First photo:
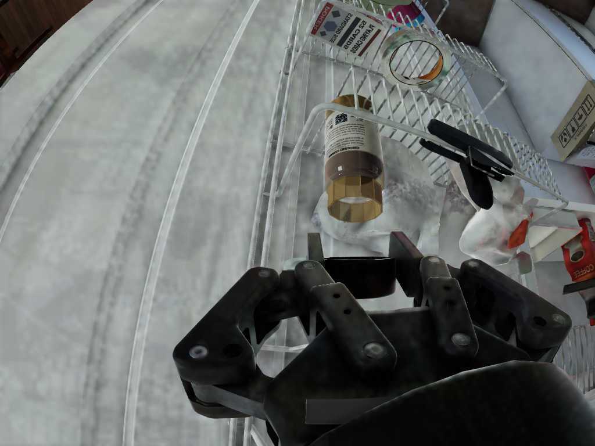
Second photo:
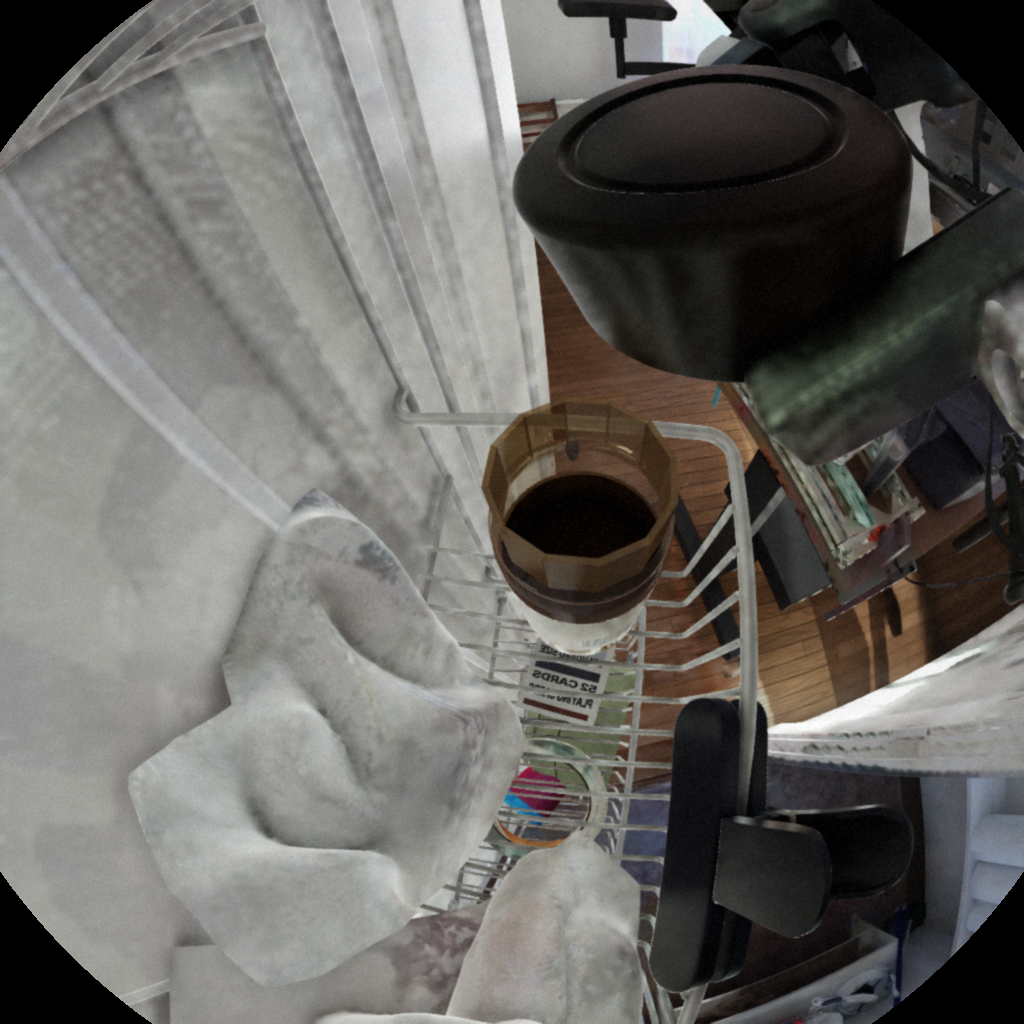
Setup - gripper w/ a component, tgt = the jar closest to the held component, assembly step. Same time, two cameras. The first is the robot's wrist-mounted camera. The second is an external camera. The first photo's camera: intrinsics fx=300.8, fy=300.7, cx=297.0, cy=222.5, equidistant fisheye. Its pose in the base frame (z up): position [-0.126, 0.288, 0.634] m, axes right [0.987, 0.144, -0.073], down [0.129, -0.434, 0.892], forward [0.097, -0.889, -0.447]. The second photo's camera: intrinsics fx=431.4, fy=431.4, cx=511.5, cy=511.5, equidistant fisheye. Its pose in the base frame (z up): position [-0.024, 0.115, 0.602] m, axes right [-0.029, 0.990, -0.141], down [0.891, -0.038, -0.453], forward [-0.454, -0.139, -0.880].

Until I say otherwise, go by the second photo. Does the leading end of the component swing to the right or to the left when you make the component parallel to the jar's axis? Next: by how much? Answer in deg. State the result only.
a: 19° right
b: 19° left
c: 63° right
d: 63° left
b
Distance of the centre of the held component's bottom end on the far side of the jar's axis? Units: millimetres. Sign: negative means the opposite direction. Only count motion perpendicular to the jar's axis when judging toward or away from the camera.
12.0
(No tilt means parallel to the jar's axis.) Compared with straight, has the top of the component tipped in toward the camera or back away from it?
It has tipped 13 degrees in toward the camera.
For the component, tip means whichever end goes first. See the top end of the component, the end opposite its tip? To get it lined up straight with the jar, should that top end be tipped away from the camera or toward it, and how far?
Away from the camera, 13 degrees.
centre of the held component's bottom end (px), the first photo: [356, 258]
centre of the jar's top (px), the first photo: [355, 210]
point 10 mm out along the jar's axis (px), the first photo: [355, 223]
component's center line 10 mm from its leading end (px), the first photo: [356, 275]
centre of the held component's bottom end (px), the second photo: [729, 249]
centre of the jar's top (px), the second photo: [581, 471]
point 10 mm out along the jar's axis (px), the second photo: [580, 440]
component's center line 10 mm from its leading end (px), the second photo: [715, 187]
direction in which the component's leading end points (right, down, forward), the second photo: [0.49, 0.29, 0.82]
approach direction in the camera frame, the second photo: [0.14, 0.45, 0.88]
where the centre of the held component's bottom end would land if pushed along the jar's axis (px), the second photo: [682, 439]
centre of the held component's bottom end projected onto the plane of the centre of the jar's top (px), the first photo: [355, 192]
